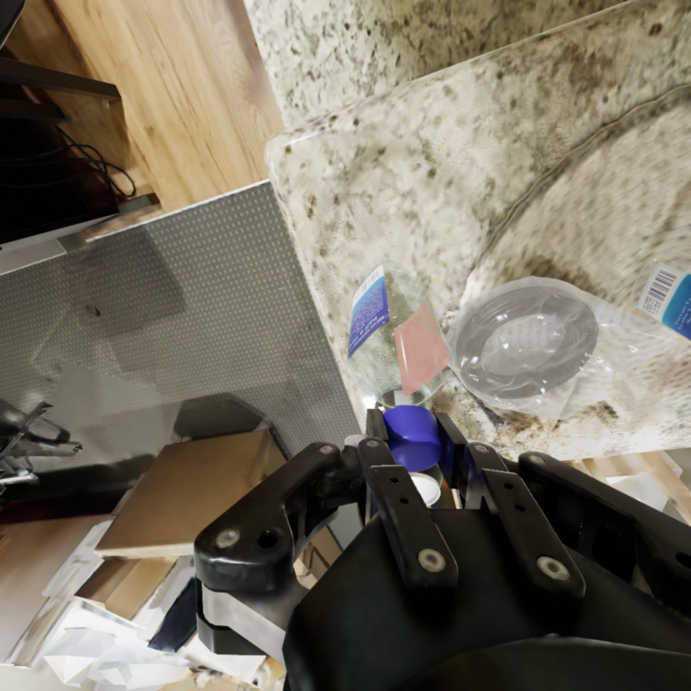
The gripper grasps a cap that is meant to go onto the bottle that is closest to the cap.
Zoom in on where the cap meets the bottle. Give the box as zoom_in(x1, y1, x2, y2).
zoom_in(350, 380, 450, 480)
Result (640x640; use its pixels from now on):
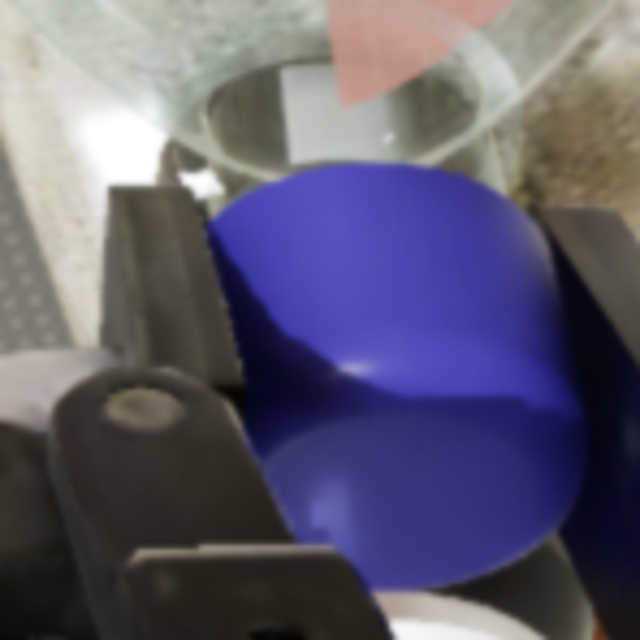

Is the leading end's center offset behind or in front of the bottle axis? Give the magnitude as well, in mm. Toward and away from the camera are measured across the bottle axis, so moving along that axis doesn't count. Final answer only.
behind, 0.4 mm

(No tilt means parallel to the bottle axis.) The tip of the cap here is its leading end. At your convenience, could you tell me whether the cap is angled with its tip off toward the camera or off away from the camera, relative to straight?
Toward

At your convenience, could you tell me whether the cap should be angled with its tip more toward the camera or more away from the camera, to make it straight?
Away
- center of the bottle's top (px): (363, 250)
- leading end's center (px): (361, 288)
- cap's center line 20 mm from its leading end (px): (395, 501)
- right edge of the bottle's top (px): (517, 235)
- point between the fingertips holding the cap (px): (349, 299)
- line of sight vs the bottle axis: 47 deg
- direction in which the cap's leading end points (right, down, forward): [0.04, -0.59, 0.81]
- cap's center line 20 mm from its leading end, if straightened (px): (390, 493)
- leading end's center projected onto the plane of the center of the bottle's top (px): (356, 254)
